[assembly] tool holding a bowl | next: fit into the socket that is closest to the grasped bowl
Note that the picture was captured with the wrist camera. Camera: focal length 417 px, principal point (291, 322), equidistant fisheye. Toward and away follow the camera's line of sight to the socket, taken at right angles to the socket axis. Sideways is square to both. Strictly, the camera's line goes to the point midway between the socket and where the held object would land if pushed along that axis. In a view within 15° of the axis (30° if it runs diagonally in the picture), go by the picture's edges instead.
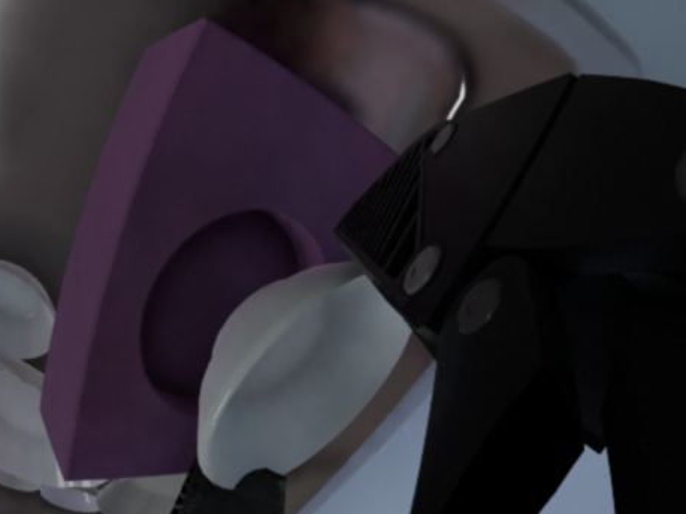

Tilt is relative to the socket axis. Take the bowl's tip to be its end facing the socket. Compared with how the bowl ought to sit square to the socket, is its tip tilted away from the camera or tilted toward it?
Toward it
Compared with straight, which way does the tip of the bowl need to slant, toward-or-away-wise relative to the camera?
Away from the camera
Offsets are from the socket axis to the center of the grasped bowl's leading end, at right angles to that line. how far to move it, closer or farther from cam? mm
closer, 3 mm
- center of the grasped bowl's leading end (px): (266, 334)
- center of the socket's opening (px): (246, 323)
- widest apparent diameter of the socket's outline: 225 px
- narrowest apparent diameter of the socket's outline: 171 px
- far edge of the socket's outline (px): (306, 361)
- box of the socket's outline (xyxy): [140, 209, 328, 420]
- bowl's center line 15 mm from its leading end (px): (302, 369)
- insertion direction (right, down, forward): [-0.63, -0.36, 0.68]
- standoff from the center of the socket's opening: 6 mm
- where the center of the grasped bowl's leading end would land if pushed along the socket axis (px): (253, 326)
